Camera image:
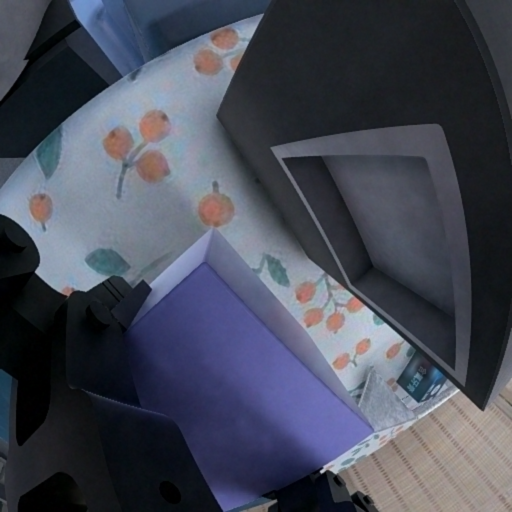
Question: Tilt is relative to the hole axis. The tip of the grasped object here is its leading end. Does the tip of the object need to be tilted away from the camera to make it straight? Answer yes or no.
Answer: yes
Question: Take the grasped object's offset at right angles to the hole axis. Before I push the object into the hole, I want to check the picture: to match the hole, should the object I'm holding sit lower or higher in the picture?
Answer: lower
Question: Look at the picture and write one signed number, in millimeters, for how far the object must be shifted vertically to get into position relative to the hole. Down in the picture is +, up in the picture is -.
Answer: +1.5 mm
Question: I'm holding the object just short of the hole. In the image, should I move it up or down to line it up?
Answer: down
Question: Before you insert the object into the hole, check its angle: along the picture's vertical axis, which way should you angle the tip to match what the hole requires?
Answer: Down
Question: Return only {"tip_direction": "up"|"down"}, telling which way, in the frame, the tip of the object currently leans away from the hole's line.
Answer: {"tip_direction": "up"}
